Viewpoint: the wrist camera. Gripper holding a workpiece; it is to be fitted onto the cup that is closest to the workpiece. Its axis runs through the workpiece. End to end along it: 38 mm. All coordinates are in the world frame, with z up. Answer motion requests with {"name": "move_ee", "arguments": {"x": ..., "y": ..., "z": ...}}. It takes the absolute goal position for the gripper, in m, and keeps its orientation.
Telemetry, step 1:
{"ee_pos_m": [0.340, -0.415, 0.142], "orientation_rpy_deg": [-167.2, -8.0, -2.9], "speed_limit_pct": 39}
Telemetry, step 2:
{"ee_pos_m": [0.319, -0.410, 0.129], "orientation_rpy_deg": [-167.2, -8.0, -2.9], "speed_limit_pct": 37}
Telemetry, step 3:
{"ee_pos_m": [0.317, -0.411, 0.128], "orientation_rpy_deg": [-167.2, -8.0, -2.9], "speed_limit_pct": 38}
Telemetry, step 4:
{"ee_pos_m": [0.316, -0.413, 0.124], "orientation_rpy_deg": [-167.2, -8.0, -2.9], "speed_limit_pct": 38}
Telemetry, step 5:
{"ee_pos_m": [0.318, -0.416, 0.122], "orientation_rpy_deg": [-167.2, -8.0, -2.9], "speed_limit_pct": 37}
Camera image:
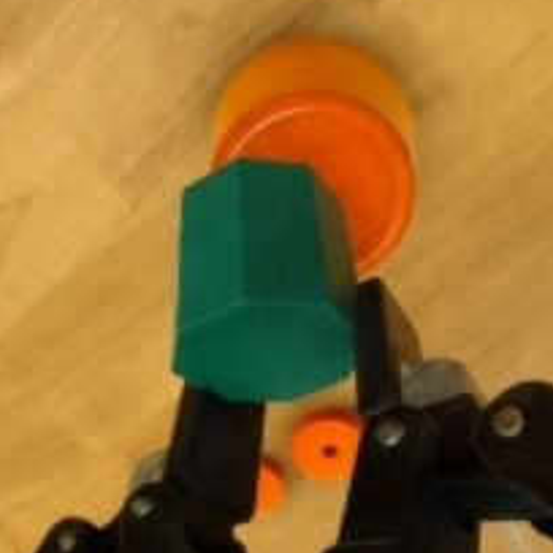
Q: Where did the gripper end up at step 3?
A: [0.317, -0.411, 0.128]

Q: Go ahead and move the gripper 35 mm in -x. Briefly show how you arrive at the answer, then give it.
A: Now at [0.318, -0.416, 0.122]
Move by [-0.035, 0.000, 0.000]
x: 0.318 - 0.035 = 0.283
y: -0.416 + 0.000 = -0.416
z: 0.122 + 0.000 = 0.122
Final answer: {"name": "move_ee", "arguments": {"x": 0.283, "y": -0.416, "z": 0.122}}

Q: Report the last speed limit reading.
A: 37%
